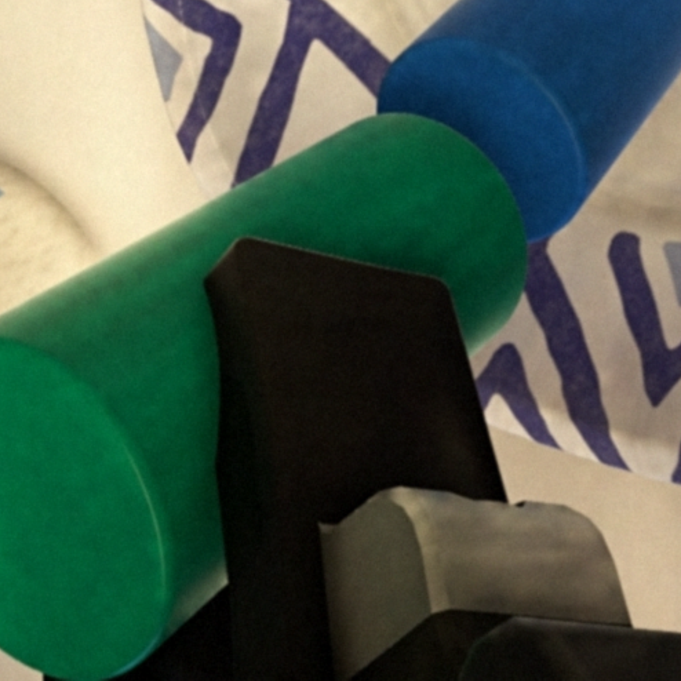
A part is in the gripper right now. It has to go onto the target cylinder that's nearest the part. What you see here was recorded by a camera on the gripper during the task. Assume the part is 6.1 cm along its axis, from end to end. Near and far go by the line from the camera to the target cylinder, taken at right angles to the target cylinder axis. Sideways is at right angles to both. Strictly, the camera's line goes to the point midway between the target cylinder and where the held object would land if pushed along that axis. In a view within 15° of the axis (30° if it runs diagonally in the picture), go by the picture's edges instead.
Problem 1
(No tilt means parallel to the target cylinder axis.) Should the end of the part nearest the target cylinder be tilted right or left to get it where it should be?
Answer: left
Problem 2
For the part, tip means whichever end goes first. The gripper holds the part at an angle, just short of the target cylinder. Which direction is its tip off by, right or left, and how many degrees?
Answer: Right, 8 degrees
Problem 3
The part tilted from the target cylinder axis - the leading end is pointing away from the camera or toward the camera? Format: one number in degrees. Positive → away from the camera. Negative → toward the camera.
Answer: 11
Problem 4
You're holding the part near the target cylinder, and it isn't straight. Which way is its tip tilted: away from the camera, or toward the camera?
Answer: away
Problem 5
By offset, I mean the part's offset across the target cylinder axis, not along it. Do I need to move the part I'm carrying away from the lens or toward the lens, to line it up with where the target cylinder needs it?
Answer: I need to move it away from the lens.
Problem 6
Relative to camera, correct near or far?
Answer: Far
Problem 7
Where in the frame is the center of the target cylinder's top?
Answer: [474, 147]
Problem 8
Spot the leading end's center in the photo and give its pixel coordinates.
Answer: [417, 231]
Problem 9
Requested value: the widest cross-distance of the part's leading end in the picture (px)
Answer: 254 px
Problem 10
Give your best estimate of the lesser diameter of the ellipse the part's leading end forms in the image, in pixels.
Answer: 201 px
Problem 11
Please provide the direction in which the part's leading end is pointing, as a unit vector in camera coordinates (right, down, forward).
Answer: [0.47, -0.20, 0.86]
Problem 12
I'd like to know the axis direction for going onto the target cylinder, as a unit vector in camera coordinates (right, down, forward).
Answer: [0.48, -0.42, 0.77]
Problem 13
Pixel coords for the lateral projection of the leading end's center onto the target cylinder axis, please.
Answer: [401, 227]
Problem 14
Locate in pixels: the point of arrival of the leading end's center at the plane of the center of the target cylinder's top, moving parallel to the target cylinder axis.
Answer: [489, 151]
